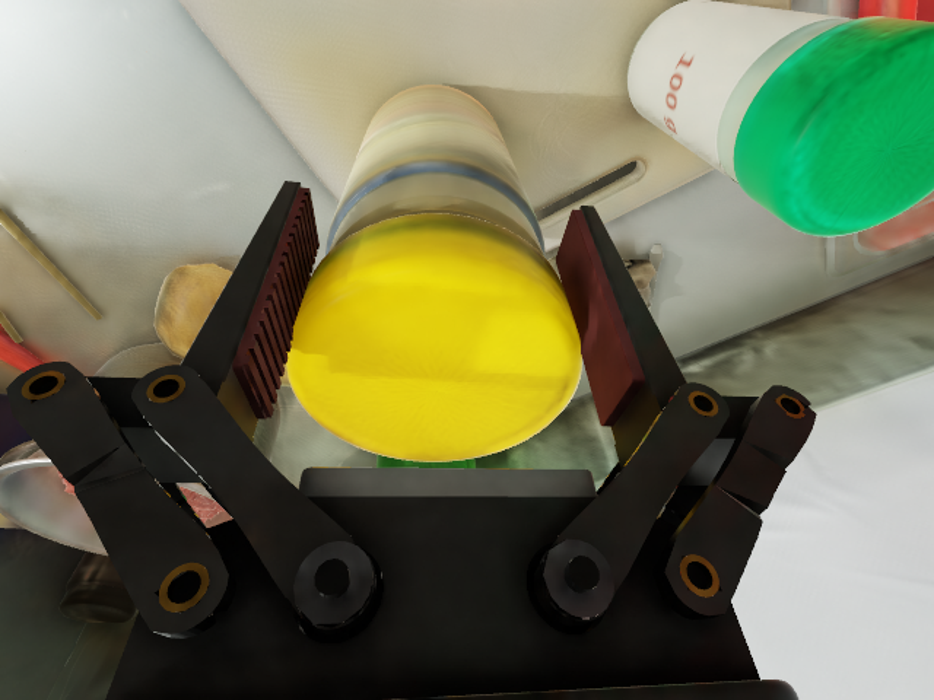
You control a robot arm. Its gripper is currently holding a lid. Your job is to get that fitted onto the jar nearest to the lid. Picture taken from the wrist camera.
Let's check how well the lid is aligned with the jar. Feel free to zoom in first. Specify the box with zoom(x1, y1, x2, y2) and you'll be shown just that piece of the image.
zoom(220, 40, 680, 500)
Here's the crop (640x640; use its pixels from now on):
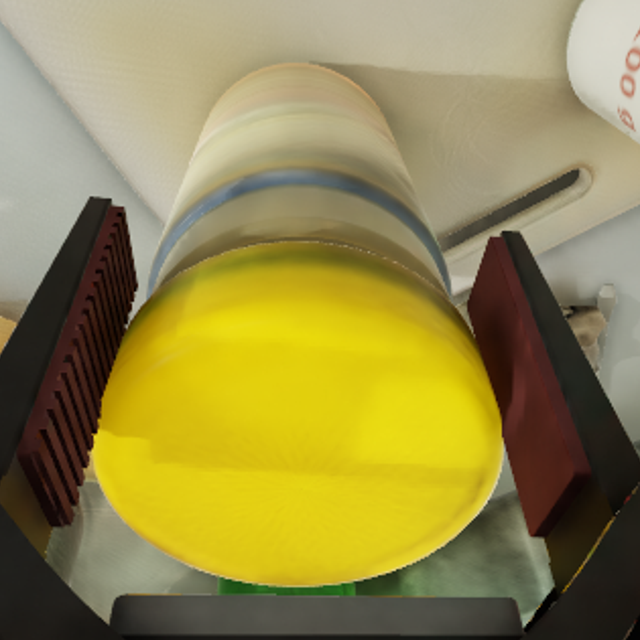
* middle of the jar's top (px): (303, 380)
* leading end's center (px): (302, 405)
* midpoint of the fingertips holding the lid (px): (310, 232)
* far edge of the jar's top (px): (306, 491)
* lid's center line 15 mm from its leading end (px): (302, 447)
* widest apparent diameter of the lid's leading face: 368 px
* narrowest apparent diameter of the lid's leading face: 273 px
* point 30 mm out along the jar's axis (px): (305, 458)
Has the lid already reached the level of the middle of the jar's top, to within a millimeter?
no
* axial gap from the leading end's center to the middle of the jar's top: 0.9 cm
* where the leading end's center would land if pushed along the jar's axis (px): (302, 384)
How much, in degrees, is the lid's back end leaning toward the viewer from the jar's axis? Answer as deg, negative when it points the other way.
-4.2
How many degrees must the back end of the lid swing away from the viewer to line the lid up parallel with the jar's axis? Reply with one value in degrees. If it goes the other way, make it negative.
-4.2
